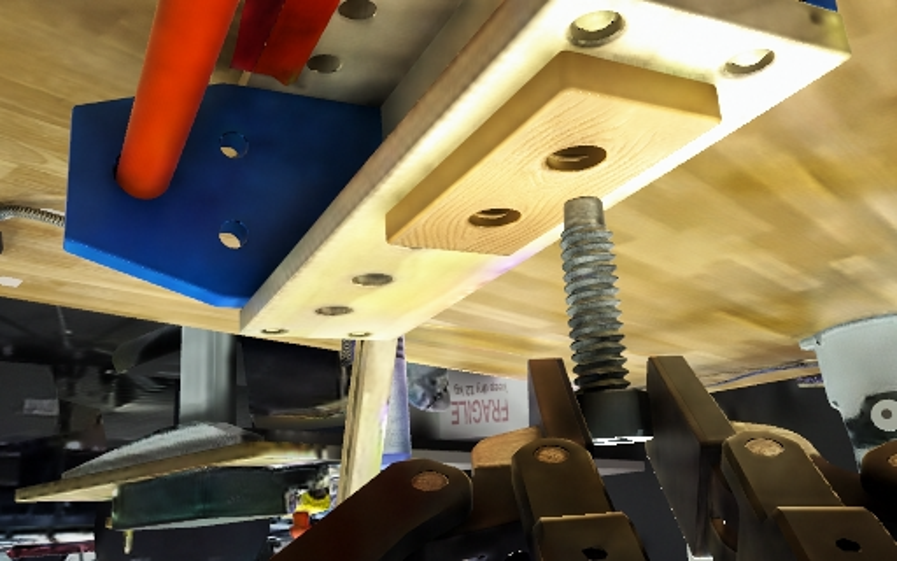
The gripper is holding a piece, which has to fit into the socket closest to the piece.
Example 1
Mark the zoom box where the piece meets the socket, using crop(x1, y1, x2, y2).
crop(410, 70, 740, 400)
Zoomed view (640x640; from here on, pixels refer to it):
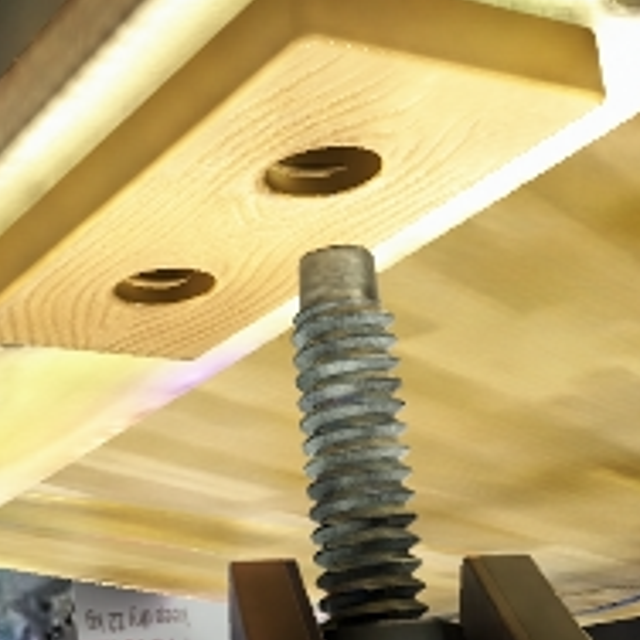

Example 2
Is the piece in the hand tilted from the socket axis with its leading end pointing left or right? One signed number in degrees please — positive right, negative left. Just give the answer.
1

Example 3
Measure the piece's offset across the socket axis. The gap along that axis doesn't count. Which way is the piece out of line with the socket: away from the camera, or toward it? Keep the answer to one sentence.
It is out of line toward the camera.

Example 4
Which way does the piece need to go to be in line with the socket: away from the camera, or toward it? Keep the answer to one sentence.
It needs to go away from the camera.

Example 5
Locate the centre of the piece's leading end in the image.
(334,255)

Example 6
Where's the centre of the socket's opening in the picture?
(323,173)

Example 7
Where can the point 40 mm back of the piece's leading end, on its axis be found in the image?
(373,615)

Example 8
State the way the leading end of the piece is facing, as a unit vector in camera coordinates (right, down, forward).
[-0.06, -0.96, 0.26]

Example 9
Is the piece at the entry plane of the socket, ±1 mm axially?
no

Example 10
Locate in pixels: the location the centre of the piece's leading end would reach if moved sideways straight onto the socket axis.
(334,262)

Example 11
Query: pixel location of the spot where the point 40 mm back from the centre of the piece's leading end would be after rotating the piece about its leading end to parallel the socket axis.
(381,613)
